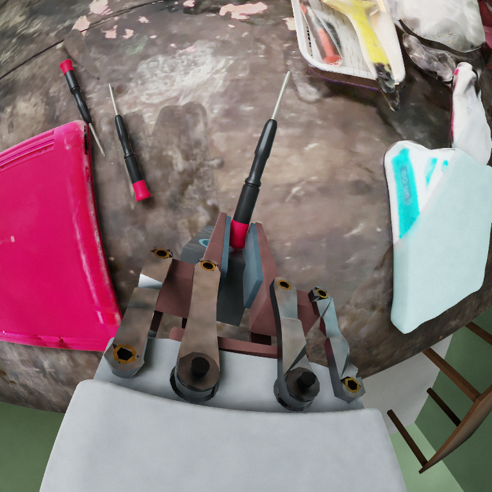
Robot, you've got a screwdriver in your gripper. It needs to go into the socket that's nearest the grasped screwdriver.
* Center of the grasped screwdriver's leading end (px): (233, 244)
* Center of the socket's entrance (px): (216, 245)
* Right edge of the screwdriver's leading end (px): (244, 247)
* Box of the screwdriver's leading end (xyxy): [223, 240, 244, 249]
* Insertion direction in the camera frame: [-0.29, 0.93, 0.22]
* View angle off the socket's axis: 76°
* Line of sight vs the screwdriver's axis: 76°
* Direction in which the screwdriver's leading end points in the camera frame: [-0.29, 0.93, 0.23]
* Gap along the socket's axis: 3.7 mm
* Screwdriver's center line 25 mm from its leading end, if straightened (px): (244, 207)
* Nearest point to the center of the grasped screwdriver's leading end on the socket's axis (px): (218, 240)
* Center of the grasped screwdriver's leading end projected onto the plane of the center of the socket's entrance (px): (232, 249)
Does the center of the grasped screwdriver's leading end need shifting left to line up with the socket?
Yes
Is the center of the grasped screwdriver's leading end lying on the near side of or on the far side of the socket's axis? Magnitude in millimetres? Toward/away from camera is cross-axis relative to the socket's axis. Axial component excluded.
Hard to tell from this view: somewhere between 7.0 mm to the near side and 5.0 mm to the far side. I'd look again from closer, or from another side.
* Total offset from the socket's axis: 10.7 mm
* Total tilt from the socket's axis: 1°
